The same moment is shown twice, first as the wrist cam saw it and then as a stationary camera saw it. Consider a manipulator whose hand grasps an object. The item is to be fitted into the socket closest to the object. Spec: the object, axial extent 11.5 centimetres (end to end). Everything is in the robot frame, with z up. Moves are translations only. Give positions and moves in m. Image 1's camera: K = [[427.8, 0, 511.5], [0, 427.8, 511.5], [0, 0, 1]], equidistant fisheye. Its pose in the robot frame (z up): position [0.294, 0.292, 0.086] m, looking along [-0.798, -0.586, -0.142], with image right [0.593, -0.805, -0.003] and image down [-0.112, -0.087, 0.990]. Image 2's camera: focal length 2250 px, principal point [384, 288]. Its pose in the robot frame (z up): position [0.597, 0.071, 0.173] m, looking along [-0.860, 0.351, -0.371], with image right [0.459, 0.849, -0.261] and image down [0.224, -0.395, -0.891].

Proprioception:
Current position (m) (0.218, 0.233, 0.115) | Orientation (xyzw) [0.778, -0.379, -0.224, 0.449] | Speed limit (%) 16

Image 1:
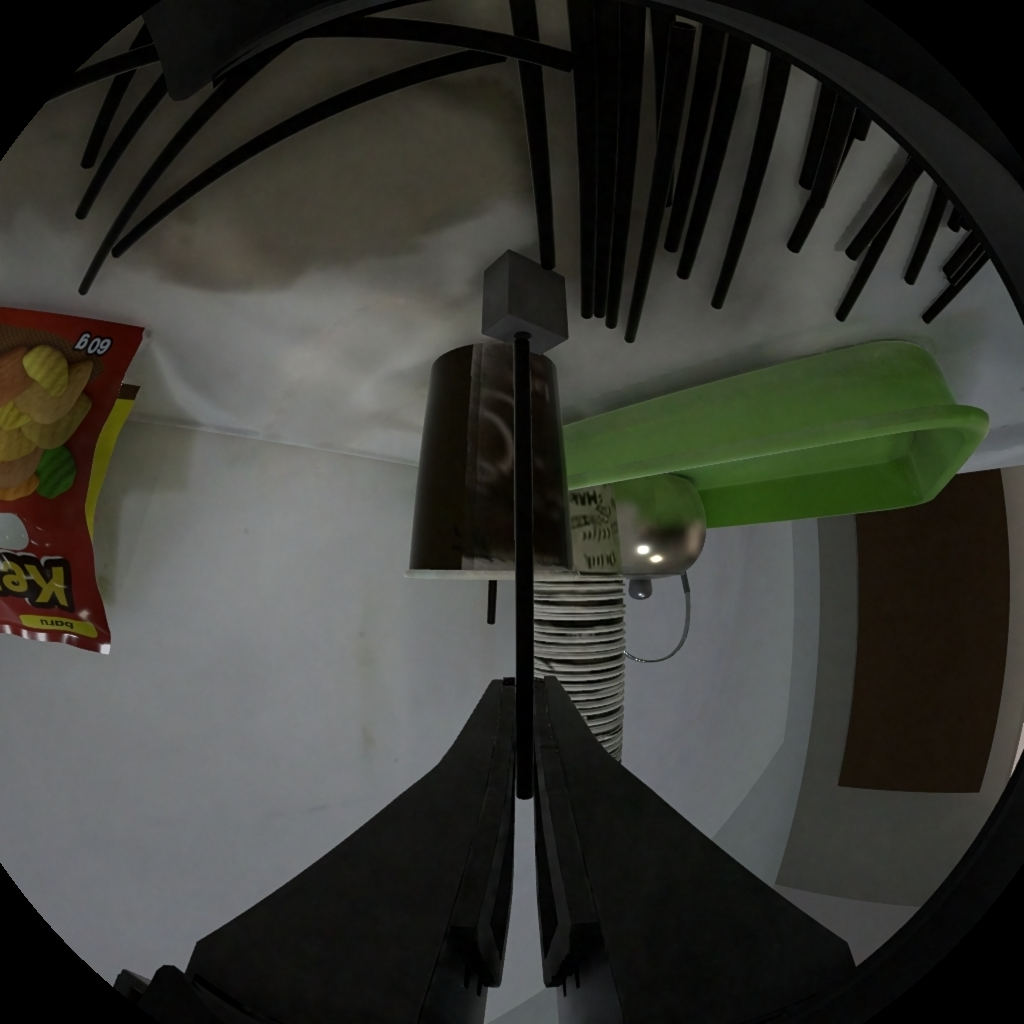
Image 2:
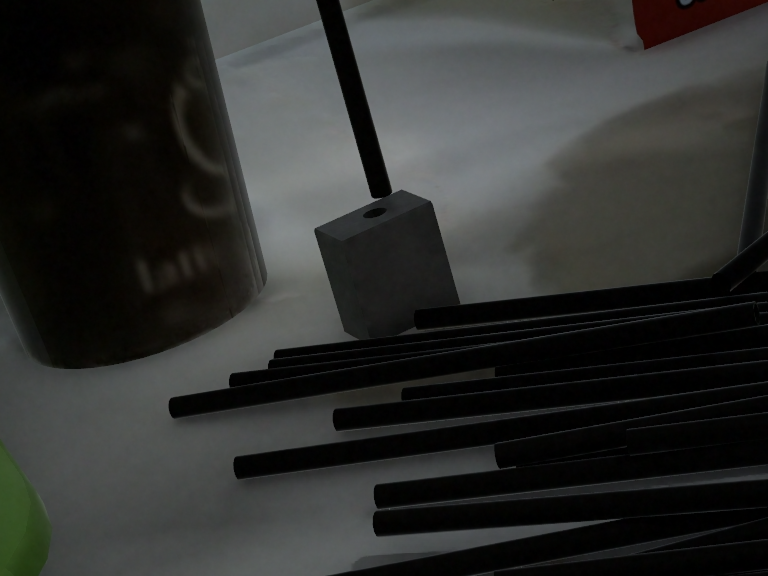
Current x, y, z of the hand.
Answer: (0.218, 0.233, 0.115)
